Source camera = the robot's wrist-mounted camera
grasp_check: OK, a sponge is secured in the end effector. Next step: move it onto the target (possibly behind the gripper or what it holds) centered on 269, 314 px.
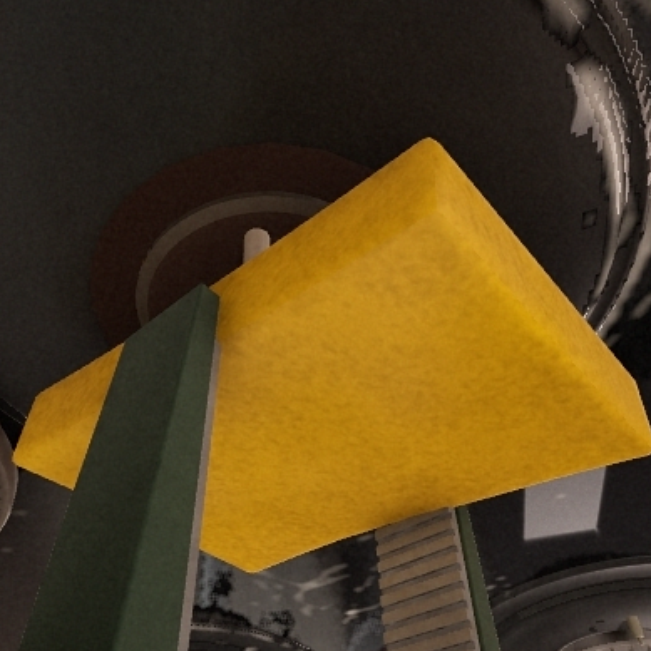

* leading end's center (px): (315, 385)
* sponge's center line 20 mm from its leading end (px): (310, 459)
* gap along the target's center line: 2.03 cm
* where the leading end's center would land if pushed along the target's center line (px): (310, 327)
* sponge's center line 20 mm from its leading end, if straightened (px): (320, 453)

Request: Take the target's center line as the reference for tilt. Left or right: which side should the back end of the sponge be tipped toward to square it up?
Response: Right

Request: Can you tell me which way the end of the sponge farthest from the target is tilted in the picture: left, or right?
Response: Left

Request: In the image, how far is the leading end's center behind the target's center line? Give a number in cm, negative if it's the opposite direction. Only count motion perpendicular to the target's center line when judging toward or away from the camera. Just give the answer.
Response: 0.51

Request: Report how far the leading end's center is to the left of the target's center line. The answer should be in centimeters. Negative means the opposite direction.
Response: -1.05

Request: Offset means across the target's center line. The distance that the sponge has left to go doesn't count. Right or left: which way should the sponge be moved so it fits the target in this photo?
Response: left

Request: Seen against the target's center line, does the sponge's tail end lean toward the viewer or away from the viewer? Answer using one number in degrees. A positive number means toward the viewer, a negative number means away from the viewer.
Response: -6.2

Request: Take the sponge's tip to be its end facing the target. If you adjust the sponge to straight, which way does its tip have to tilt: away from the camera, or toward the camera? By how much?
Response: Away from the camera, 6.2 degrees
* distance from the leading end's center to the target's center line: 1.16 cm
